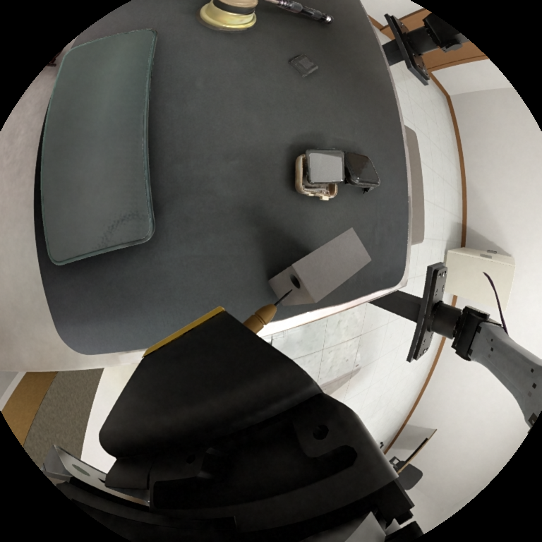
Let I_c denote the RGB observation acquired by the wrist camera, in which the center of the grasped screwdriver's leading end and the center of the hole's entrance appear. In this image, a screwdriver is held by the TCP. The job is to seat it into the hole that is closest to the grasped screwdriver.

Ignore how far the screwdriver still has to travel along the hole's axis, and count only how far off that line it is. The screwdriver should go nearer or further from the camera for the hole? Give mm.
Further, 2.5 mm.

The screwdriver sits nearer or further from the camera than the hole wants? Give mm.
Nearer, 2.5 mm.

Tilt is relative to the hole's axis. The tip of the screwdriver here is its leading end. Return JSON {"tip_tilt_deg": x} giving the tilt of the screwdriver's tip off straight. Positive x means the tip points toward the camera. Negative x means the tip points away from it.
{"tip_tilt_deg": -5}

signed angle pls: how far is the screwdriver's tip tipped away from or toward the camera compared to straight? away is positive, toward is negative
+5°

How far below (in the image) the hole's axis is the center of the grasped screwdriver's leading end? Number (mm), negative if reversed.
3.1

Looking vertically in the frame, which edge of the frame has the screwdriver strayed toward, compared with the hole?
The bottom edge

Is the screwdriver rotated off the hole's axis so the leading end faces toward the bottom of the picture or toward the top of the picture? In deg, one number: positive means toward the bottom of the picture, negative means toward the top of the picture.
-9

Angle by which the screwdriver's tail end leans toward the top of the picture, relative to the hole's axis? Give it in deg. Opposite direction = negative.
-9

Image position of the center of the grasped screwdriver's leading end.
(292, 289)

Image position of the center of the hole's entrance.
(294, 281)

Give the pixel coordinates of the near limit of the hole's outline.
(297, 279)

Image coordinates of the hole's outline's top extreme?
(290, 273)

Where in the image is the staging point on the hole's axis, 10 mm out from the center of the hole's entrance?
(280, 290)

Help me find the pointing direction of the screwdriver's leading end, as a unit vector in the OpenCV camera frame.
[0.71, -0.59, 0.38]

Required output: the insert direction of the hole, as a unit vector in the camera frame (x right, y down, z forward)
[0.82, -0.49, 0.28]

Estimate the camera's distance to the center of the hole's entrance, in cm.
11.7 cm

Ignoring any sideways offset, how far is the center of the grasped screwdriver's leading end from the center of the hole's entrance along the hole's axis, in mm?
4.9 mm

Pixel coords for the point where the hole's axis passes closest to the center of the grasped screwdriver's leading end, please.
(287, 285)

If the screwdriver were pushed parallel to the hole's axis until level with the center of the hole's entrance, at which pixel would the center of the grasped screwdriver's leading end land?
(299, 285)

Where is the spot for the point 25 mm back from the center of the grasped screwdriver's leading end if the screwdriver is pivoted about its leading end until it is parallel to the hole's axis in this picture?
(253, 314)
